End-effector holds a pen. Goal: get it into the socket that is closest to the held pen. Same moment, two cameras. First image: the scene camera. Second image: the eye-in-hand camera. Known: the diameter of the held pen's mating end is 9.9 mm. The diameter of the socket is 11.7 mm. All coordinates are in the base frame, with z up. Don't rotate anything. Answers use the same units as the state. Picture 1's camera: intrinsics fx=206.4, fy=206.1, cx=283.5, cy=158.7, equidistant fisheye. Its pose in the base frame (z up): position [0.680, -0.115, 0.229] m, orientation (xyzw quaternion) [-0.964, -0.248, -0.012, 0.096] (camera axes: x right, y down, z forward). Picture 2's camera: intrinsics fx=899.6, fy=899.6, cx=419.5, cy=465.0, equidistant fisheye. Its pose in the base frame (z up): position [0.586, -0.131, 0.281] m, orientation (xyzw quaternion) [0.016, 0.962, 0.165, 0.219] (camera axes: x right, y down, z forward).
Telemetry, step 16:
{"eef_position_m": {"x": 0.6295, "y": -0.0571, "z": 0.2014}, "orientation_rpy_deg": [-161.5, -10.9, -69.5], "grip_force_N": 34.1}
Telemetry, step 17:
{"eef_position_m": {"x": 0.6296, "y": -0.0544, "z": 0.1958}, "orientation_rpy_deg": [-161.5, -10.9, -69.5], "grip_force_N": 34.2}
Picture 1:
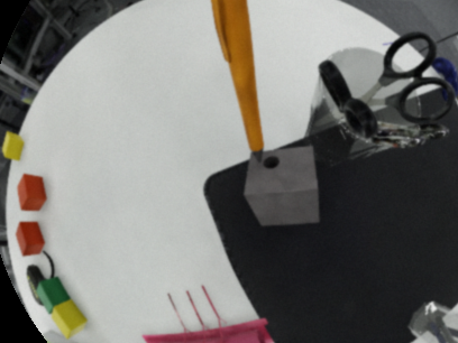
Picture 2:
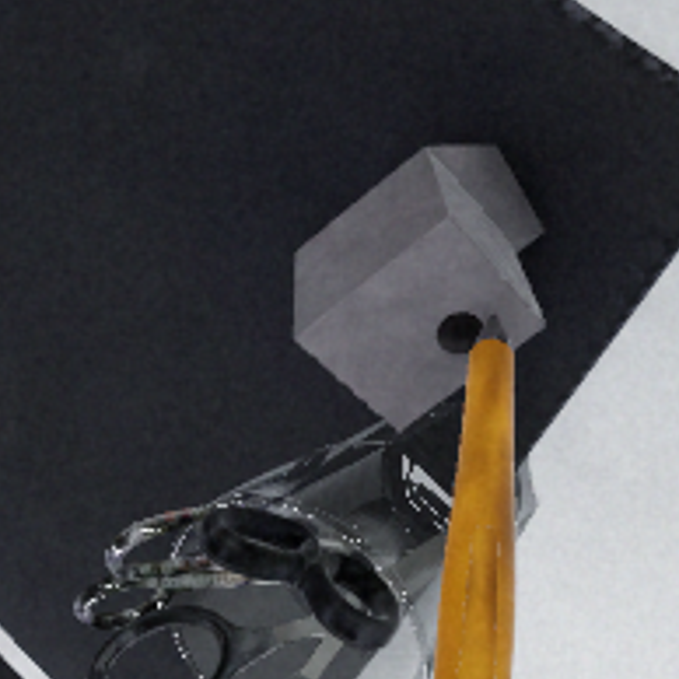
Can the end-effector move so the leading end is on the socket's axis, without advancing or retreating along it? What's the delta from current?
{"x": 0.0077, "y": 0.0033, "z": 0.0027}
